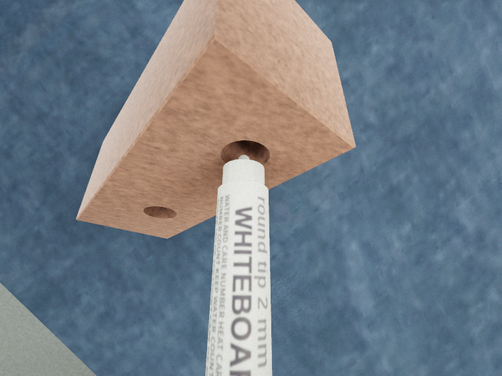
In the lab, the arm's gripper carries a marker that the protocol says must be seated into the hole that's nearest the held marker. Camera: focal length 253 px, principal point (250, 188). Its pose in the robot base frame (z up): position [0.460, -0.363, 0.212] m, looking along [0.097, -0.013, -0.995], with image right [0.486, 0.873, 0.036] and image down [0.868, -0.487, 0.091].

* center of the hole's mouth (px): (245, 155)
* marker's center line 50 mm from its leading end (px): (240, 322)
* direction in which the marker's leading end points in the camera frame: [0.01, -0.92, 0.39]
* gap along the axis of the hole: 2 mm
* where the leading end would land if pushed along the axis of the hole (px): (244, 151)
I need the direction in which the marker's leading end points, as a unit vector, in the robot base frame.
[-0.76, 0.45, -0.47]
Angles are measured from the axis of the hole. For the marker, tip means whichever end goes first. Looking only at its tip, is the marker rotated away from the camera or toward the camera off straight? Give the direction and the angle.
Toward the camera, 5.1°
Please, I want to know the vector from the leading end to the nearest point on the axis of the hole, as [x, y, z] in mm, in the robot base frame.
[1.6, -0.4, -2.4]
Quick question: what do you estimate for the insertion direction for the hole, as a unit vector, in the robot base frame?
[-0.72, 0.43, -0.55]
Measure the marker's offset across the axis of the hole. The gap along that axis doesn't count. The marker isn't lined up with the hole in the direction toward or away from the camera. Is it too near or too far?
Too near
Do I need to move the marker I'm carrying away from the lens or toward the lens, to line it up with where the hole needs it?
I need to move it away from the lens.
